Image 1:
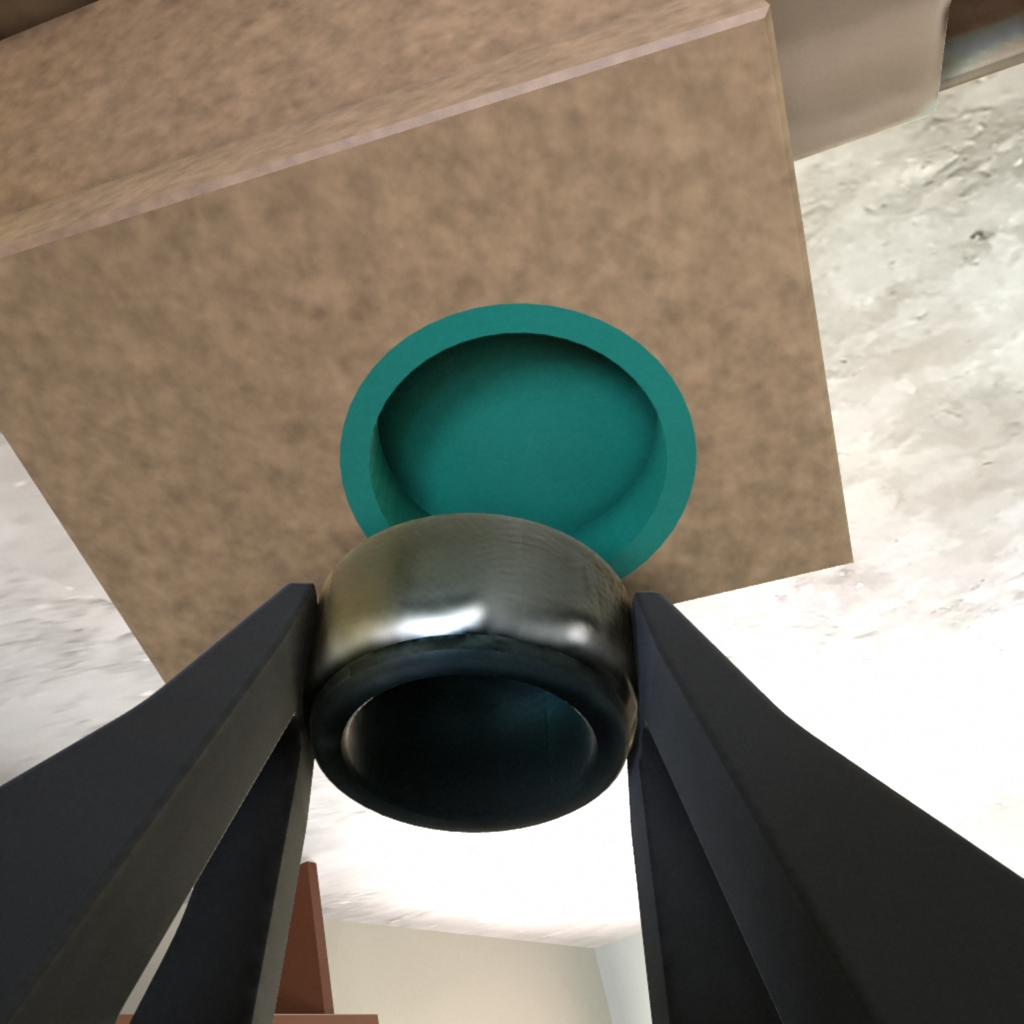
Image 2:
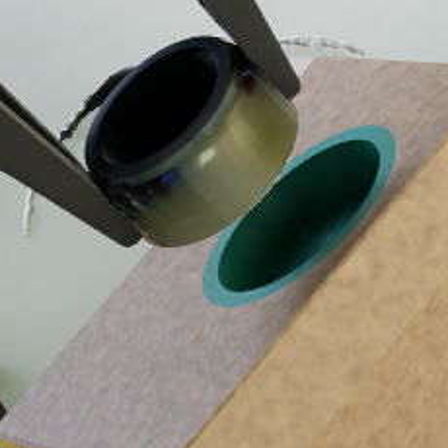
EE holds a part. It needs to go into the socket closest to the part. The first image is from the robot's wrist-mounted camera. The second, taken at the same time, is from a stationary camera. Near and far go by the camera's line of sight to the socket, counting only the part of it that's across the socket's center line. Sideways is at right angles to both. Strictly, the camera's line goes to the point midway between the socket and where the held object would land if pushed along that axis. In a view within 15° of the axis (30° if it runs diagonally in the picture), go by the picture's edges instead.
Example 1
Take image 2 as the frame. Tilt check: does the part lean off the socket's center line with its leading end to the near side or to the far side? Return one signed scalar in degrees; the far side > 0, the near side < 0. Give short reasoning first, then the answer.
Leading end at (219, 170)
10 mm back along its center line: (184, 134)
If it were straight, that would be at (182, 131)
The difference has a component of 3.3 px to the near side
At about 2.01 px/mm, that's 3.3 / 2.01 = 1.6 mm
Its tail end leans asin(1.6 / 10) = 9° that way, so its leading end points to the far side
Final answer: +9

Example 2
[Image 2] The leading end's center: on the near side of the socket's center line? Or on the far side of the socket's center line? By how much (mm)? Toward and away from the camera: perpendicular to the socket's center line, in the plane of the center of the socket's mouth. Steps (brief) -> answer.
Image 2: leading end at (219, 170), socket at (298, 214)
Image 1: leading end at (475, 619), socket at (518, 469)
Let g be the gap along the axis, d the offset away from image 2's camera, and s the offset to the right in image 2
s ≈ -4.9 mm
In image 2 it looks 14.9 mm out along the axis: 0.92 g + 0.38 d = 14.9
In image 1 it looks 16.9 mm out along the axis: 0.53 g - 0.85 d + 0.03 s = 16.9
Solving: g = 19.5 mm, d = -7.9 mm
Final answer: 7.9 mm to the near side
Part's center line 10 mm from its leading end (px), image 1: (472, 690)
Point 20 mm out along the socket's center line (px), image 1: (519, 566)
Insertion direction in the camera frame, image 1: [-0.01, -0.56, 0.83]
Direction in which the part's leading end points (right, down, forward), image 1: [0.01, -0.69, 0.73]
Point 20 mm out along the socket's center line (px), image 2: (227, 137)
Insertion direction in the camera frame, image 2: [0.61, 0.69, 0.39]
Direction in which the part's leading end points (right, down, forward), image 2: [0.56, 0.63, 0.54]
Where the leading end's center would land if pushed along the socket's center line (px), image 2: (289, 246)
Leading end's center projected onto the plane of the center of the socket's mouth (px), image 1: (478, 522)

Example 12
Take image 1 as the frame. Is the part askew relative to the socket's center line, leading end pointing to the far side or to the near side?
Near side

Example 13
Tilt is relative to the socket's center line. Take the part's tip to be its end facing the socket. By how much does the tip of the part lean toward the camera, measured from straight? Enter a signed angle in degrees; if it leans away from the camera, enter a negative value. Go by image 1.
9°
